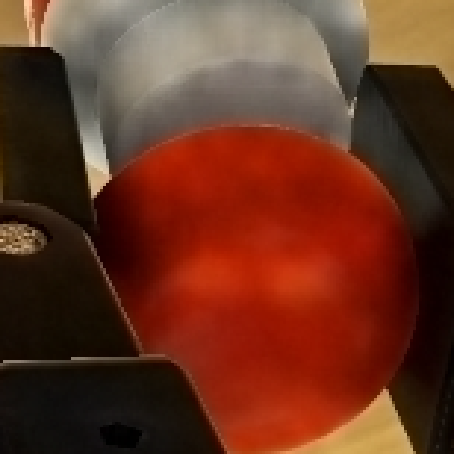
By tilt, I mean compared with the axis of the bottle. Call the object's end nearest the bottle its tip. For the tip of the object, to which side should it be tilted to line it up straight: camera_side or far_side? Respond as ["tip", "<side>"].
["tip", "camera_side"]
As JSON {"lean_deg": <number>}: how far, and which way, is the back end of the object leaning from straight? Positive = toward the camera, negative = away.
{"lean_deg": 15}
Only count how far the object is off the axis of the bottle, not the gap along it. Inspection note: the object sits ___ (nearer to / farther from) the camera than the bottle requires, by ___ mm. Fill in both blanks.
Farther from, 3 mm
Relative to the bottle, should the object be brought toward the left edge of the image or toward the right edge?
It should be brought toward the right edge.
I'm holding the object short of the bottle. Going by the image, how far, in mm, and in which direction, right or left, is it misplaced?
3 mm, left
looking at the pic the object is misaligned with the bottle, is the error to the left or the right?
to the left
